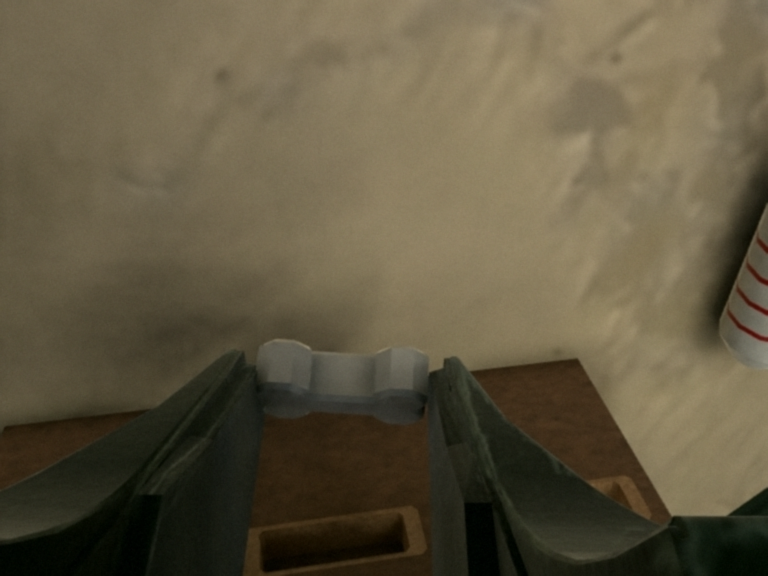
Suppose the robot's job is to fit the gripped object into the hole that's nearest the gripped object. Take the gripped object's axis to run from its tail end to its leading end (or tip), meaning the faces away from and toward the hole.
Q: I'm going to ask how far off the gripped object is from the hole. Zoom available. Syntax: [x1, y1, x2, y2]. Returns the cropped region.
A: [50, 146, 480, 576]
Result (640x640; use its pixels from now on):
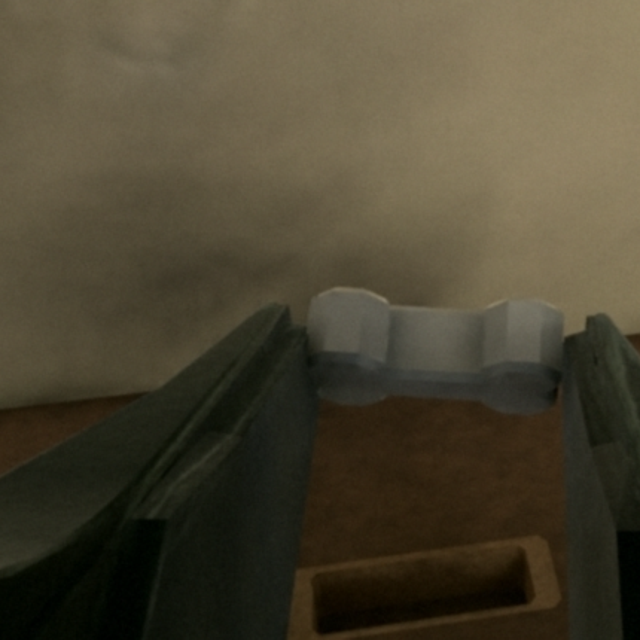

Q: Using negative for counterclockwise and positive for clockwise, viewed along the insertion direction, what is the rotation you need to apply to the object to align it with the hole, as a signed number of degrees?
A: -12°

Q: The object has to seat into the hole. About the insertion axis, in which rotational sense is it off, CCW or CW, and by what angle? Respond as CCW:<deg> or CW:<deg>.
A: CW:12

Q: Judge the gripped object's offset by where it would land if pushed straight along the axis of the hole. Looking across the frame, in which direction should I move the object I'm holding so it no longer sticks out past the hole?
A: To the left.

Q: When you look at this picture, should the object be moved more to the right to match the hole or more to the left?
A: left

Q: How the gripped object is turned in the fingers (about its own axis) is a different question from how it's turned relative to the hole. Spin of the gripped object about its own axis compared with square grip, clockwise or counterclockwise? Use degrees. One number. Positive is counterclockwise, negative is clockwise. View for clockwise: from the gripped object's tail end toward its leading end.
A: -2

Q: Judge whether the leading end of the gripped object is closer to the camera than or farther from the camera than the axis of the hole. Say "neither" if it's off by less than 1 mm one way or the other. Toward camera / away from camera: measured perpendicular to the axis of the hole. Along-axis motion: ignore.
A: farther

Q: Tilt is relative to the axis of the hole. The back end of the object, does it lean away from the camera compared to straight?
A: No

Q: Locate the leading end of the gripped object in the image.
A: (437, 377)

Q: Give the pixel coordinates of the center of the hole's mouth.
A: (422, 588)

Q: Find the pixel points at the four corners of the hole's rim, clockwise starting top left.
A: (310, 574), (523, 543), (537, 602), (312, 636)

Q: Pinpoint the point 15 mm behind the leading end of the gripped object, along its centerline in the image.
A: (434, 333)

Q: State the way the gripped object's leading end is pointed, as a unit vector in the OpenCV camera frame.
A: [-0.02, 0.49, 0.87]

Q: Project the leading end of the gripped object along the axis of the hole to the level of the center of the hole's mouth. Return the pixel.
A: (446, 552)

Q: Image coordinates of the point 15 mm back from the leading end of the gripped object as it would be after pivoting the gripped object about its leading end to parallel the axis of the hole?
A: (433, 290)
